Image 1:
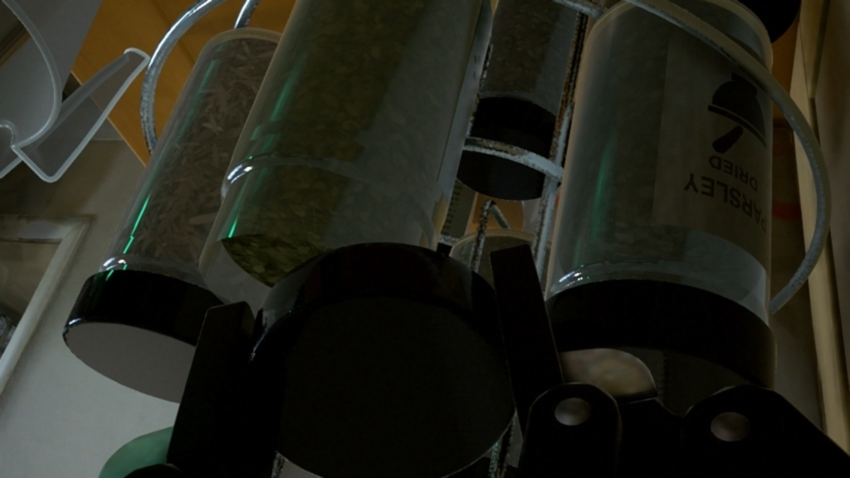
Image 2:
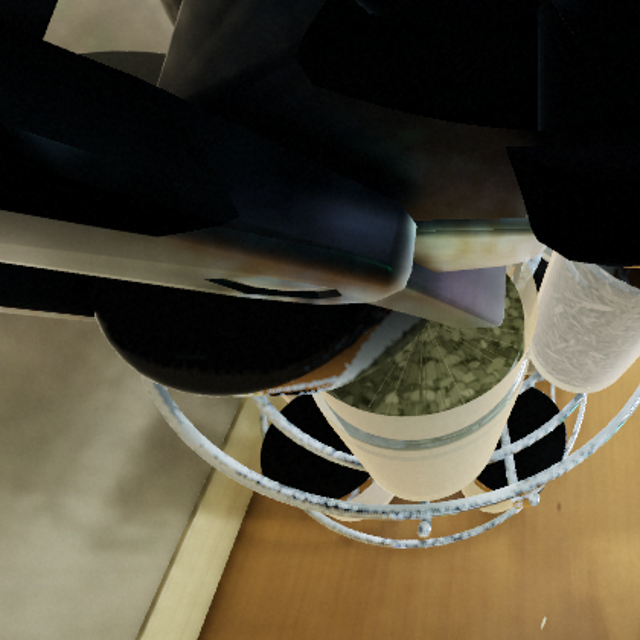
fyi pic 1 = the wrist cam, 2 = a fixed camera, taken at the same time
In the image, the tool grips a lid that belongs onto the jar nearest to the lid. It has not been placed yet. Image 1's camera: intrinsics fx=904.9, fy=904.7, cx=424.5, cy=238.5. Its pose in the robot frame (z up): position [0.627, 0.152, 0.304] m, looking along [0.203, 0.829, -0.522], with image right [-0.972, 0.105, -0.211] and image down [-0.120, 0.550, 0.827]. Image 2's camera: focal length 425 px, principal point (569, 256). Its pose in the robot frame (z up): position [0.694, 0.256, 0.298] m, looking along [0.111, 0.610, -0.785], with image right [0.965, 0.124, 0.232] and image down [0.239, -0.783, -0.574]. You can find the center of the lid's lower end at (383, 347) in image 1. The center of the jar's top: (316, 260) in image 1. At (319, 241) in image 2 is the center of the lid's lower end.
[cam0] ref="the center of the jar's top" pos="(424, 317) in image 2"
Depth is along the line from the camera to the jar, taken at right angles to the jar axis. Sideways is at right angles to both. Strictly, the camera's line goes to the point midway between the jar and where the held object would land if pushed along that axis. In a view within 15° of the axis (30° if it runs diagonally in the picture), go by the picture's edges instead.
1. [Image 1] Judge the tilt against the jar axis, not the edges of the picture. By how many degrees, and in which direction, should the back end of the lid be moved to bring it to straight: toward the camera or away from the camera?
25.4°, away from the camera
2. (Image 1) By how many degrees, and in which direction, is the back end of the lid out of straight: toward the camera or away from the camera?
25.4°, toward the camera
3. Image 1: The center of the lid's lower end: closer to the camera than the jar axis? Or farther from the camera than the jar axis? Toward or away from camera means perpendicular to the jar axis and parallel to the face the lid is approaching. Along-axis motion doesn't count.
closer
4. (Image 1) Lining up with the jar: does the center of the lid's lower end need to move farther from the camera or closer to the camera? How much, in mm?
farther, 3.4 mm
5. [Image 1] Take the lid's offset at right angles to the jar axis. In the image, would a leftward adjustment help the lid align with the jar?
Yes
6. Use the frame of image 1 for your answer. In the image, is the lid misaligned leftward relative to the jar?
No
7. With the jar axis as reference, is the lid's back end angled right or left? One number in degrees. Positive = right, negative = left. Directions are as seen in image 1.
7.6
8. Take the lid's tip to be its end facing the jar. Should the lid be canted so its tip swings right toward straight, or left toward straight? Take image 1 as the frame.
Right
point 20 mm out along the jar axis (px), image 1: (285, 356)
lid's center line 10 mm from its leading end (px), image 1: (382, 387)
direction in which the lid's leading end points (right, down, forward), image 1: [-0.02, -0.57, 0.82]
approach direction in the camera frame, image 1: [0.21, -0.83, 0.52]
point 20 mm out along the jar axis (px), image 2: (420, 254)
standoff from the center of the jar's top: 14.7 mm
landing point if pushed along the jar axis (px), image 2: (338, 290)
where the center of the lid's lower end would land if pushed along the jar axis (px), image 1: (402, 275)
